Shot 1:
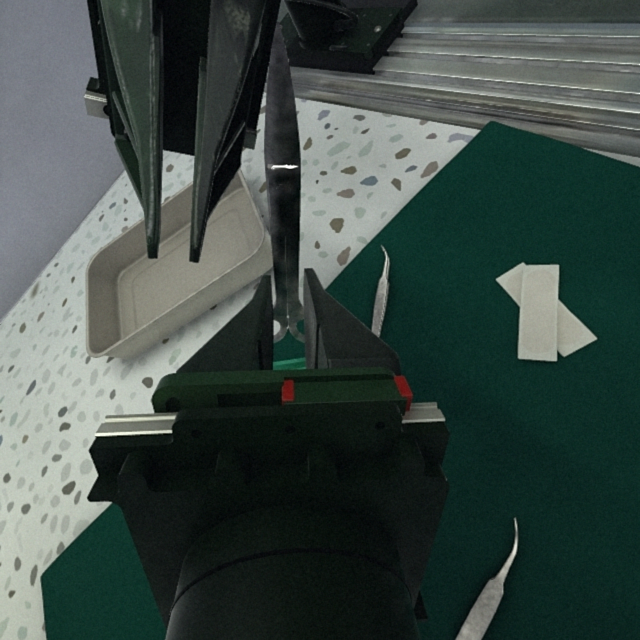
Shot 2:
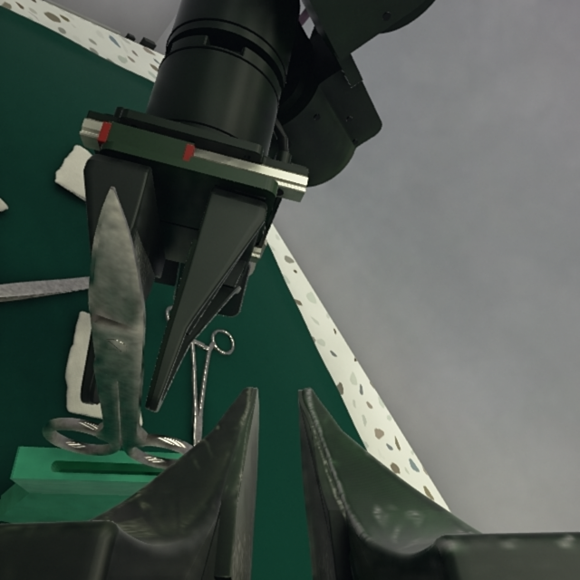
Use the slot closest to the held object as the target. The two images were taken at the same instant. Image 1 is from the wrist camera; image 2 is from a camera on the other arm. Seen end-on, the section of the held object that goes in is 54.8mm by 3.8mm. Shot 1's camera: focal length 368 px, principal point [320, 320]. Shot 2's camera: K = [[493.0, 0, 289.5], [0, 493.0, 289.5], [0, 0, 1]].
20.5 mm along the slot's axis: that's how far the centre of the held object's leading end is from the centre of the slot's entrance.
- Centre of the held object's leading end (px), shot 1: [289, 343]
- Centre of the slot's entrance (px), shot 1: [290, 366]
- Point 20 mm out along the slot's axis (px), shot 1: [289, 343]
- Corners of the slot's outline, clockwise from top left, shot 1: [242, 370], [335, 356], [336, 362], [242, 376]
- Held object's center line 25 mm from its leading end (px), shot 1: [287, 312]
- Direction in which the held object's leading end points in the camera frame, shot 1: [-0.04, 0.66, 0.75]
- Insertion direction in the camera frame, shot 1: [-0.02, 0.73, 0.69]
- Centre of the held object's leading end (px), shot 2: [122, 457]
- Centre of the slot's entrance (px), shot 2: [123, 468]
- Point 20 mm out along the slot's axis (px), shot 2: [122, 459]
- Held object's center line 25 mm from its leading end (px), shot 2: [122, 435]
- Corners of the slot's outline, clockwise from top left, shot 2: [52, 460], [192, 465], [191, 476], [49, 472]
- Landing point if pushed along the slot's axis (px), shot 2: [124, 467]
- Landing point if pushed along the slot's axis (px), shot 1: [290, 367]
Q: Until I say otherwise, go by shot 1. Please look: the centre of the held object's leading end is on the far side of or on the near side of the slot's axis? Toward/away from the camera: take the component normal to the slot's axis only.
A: Near side
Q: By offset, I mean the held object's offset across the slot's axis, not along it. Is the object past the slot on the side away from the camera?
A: No
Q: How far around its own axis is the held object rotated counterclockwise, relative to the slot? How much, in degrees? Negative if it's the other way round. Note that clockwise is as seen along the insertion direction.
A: -8
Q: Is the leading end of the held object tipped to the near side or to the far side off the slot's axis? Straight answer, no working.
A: Far side
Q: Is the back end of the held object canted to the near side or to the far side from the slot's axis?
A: Near side
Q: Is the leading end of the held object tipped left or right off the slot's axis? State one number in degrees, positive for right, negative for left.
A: -1
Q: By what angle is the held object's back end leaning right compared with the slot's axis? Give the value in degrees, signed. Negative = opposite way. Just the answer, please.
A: 1
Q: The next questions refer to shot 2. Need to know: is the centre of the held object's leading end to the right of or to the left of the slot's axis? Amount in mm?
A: Right, 0.1 mm
